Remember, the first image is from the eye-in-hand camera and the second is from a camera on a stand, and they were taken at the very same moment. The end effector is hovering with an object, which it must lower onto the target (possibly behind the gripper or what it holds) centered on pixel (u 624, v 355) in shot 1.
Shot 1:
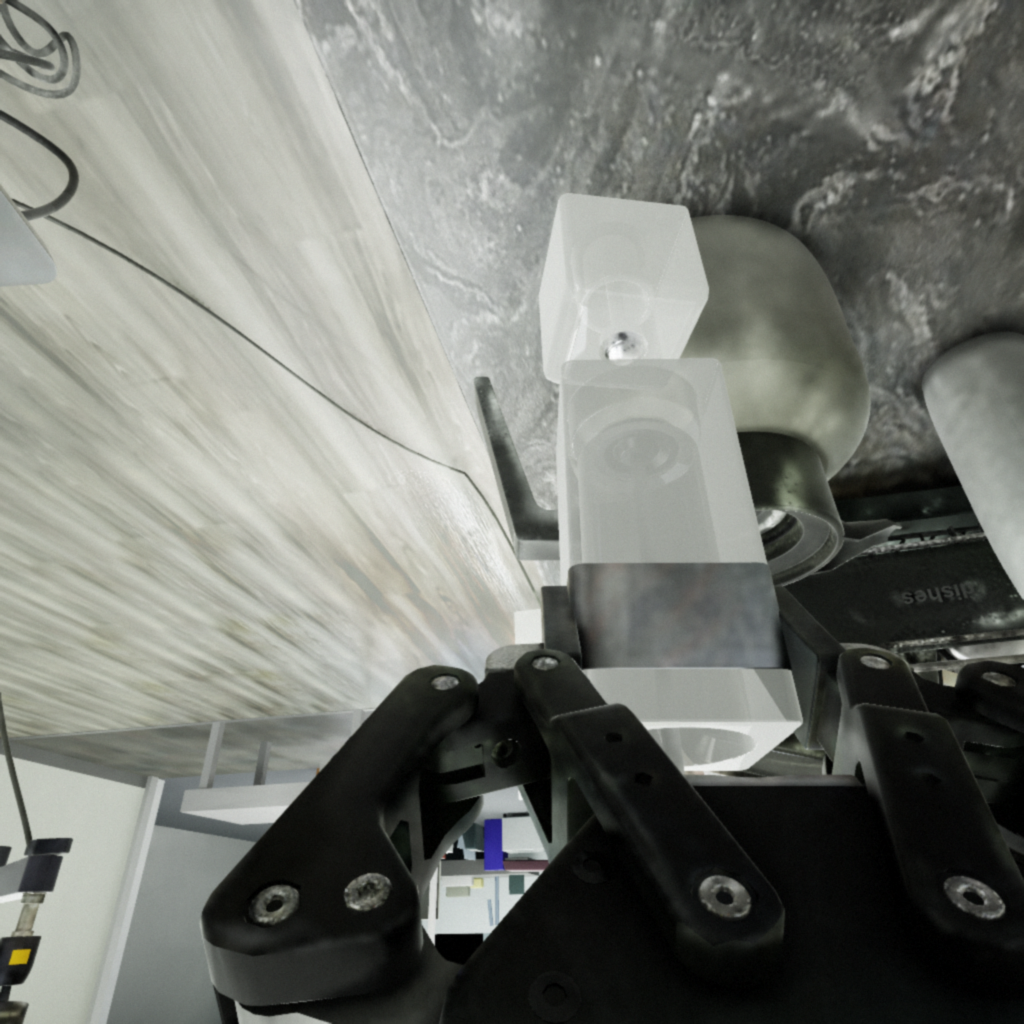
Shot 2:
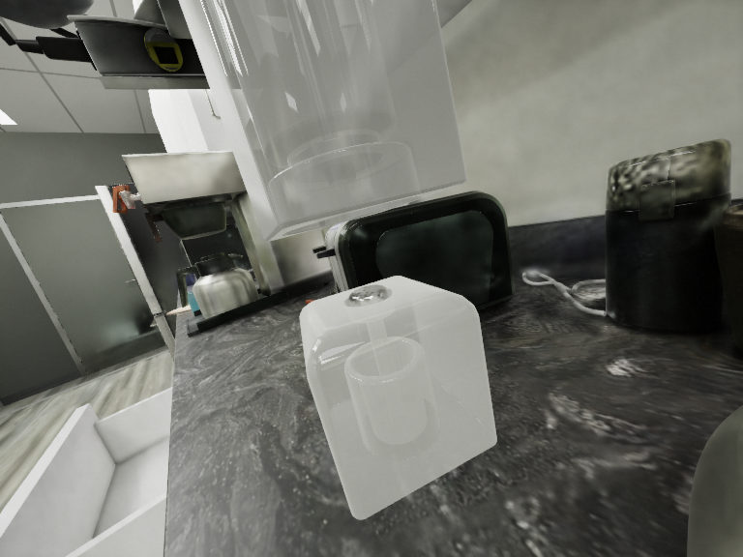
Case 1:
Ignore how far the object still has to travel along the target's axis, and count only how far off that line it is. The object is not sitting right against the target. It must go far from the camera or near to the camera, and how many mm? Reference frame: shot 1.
Near to the camera, by 2.3 mm.
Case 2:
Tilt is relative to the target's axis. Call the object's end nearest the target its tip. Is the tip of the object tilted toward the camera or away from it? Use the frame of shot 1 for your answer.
away
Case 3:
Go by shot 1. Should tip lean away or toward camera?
toward
